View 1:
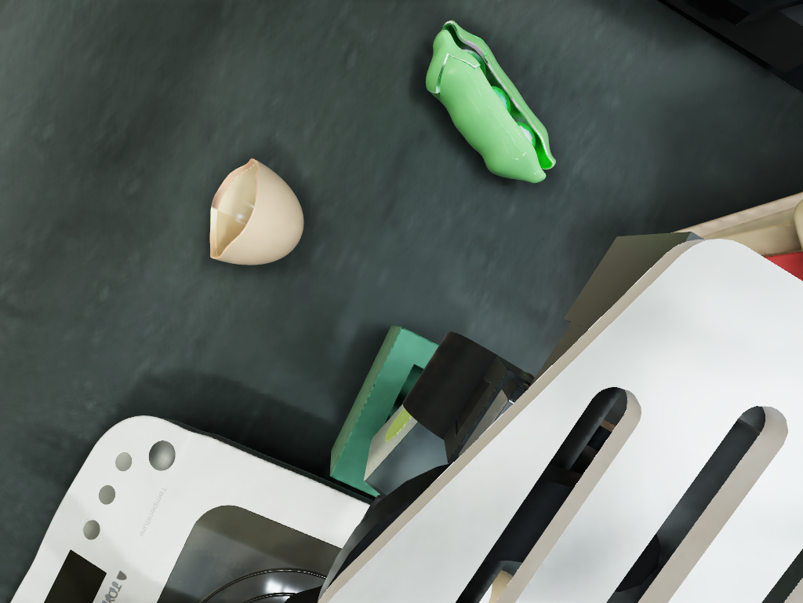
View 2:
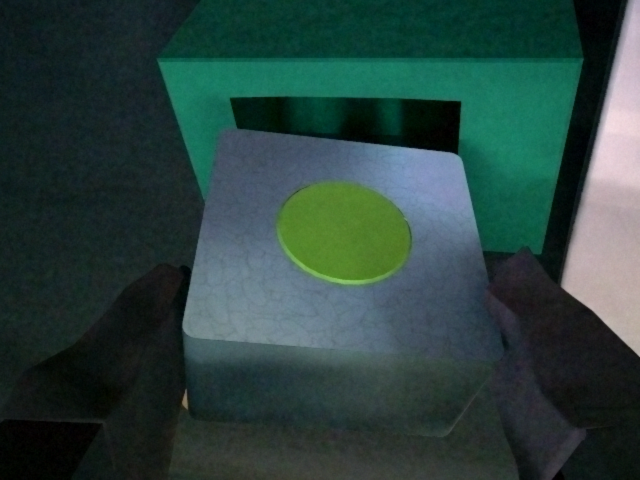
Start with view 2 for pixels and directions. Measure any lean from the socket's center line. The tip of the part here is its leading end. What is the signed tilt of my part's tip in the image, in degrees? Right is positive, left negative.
-11°
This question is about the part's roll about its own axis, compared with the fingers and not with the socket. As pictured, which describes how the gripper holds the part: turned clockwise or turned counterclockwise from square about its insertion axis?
It's held turned clockwise from square.
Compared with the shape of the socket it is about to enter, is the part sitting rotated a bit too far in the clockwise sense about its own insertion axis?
Yes
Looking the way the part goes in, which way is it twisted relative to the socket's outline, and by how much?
Clockwise, 14°
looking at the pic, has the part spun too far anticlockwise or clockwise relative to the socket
clockwise
